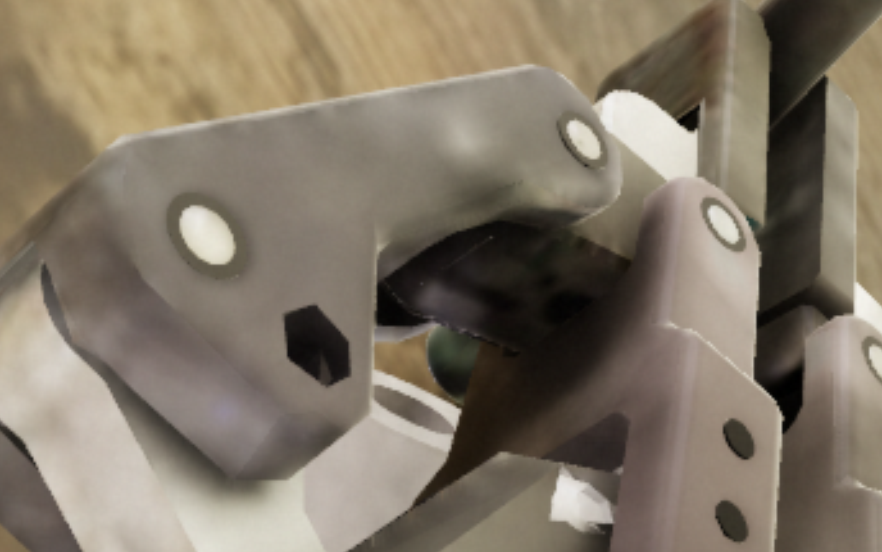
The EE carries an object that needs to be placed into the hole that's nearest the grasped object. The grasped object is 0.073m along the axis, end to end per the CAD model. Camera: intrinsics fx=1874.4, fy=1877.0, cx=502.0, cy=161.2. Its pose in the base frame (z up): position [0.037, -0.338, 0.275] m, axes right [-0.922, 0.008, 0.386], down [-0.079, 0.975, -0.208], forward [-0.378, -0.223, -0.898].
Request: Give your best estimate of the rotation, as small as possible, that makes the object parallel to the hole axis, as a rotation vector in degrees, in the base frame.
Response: [18, 0, 13]
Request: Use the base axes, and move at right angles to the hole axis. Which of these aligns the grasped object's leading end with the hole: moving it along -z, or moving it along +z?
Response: -z
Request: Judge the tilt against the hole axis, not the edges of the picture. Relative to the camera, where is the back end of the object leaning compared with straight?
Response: Toward the camera
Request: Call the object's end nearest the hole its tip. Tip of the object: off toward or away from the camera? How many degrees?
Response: Away, 12°
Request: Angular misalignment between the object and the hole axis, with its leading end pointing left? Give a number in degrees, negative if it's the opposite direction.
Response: 19
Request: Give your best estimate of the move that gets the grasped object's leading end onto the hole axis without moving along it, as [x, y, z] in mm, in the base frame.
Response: [1.1, -1.7, -2.8]
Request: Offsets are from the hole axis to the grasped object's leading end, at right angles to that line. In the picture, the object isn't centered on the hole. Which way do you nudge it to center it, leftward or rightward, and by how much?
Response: Leftward, 2.5 mm
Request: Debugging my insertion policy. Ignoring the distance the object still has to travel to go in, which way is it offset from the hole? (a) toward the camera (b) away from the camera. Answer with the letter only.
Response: a
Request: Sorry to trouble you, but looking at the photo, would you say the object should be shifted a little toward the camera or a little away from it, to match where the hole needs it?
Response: away
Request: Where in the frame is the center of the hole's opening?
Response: [410, 408]
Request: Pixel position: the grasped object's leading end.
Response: [448, 376]
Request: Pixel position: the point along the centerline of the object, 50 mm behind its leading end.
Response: [746, 82]
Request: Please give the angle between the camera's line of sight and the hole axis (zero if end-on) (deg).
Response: 78°
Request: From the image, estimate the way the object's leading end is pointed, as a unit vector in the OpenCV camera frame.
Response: [-0.67, 0.69, 0.27]
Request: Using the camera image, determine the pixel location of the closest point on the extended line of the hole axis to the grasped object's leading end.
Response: [431, 363]
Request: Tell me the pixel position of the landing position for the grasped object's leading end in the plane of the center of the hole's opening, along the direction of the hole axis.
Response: [427, 421]
